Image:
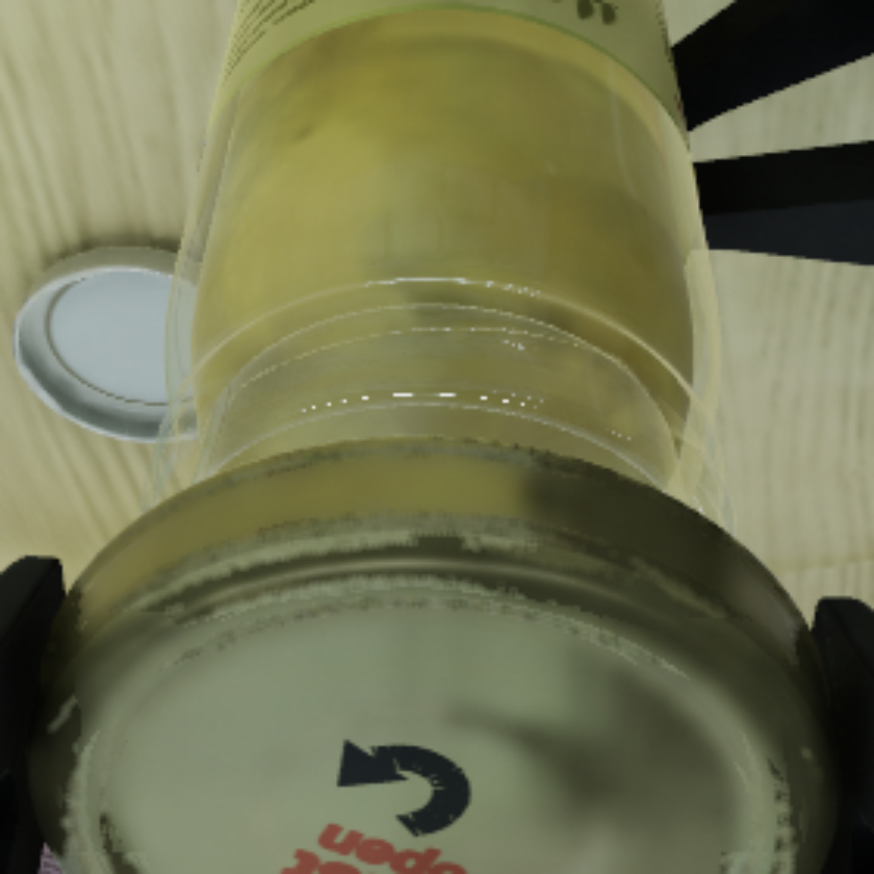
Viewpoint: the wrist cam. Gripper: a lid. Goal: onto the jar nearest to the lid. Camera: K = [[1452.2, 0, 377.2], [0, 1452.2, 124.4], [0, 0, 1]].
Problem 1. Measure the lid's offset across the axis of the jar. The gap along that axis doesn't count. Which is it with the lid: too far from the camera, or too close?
Too close to the camera, 10.1 mm.

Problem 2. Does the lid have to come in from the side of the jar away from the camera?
No

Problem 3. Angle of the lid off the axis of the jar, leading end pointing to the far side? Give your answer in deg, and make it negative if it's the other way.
7.3

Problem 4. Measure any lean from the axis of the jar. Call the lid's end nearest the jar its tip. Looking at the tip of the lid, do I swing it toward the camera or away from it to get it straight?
Toward
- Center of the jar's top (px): [433, 589]
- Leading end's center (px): [429, 724]
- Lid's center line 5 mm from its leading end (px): [428, 786]
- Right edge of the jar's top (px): [730, 601]
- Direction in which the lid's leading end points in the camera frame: [0.05, -0.50, 0.86]
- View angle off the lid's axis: 52.5°
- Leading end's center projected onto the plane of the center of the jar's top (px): [435, 515]
